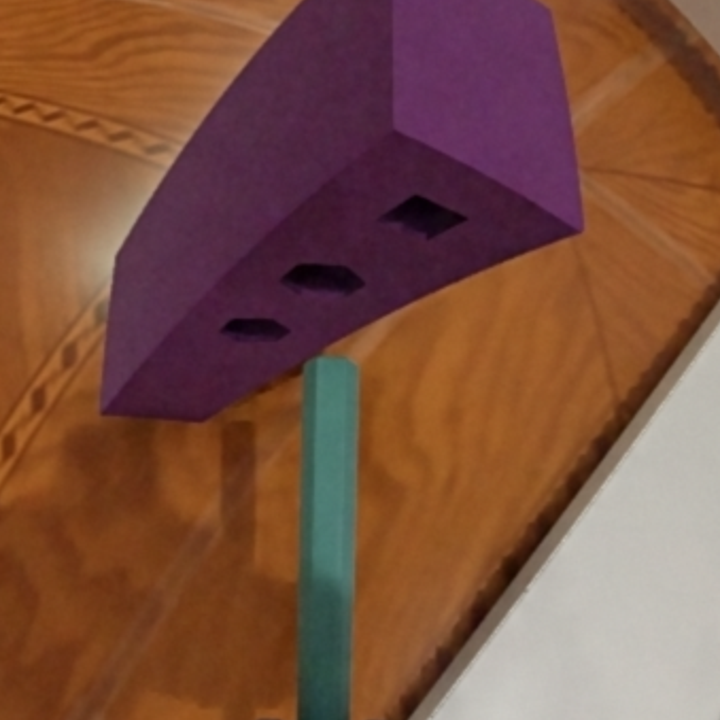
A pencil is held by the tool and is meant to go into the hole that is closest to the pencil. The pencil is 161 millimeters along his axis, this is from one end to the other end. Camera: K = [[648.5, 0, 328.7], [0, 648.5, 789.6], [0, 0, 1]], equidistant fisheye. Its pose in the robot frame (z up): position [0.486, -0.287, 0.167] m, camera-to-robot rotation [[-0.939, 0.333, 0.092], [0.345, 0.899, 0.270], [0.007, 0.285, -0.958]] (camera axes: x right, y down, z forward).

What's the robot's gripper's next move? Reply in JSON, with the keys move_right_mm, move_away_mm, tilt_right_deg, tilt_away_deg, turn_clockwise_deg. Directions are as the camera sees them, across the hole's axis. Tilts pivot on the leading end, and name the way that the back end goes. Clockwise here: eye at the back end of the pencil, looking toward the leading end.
{"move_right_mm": -1.9, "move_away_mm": -5.9, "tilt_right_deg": -1, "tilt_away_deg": -2, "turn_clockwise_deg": 0}
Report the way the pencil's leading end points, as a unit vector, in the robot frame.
[-0.37, -0.93, 0.03]
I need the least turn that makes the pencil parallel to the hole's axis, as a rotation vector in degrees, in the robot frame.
[2, -1, -1]
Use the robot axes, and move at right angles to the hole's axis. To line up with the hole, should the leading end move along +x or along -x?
+x
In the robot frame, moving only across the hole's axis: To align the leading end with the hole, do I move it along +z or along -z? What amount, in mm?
+z, 6 mm
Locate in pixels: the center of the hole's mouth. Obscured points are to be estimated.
(322, 281)
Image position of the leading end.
(331, 363)
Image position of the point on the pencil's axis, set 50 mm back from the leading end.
(324, 663)
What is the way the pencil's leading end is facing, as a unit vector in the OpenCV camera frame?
[0.02, -0.95, -0.32]
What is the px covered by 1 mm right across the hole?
6.5
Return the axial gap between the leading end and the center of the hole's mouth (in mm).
13 mm
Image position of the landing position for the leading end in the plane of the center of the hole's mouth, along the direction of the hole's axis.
(333, 297)
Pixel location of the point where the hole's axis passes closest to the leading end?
(319, 349)
